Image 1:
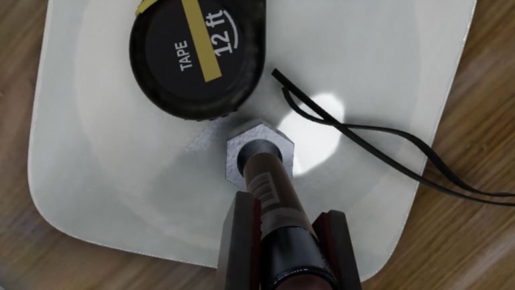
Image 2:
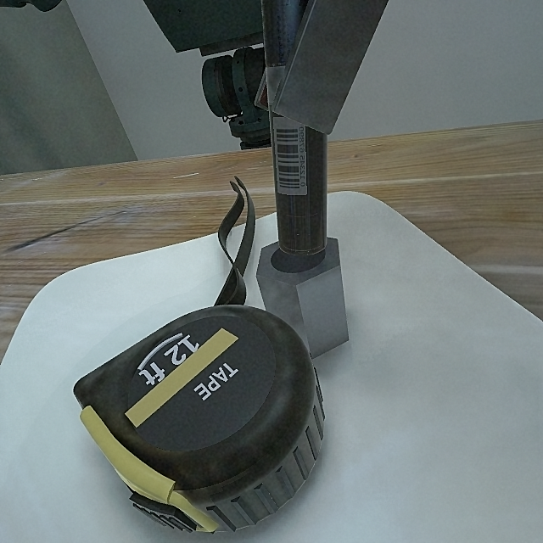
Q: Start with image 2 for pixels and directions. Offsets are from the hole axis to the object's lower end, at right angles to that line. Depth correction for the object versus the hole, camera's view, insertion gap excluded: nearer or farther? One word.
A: nearer
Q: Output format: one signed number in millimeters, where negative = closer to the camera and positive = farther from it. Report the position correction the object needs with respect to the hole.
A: -2.9
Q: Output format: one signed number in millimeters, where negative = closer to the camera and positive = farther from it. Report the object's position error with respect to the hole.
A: 2.9
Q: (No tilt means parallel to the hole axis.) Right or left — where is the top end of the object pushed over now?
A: It is pushed over to the right.
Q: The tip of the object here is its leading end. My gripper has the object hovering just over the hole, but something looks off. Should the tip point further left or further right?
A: Further right.
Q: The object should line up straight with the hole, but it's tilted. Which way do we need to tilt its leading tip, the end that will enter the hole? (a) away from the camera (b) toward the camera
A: a
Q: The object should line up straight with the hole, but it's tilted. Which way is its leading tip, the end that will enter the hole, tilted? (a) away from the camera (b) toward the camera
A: b
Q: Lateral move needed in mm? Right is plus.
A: -2.5 mm
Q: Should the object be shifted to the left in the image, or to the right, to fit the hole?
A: It should be shifted to the left.
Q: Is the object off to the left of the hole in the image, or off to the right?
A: It's off to the right.
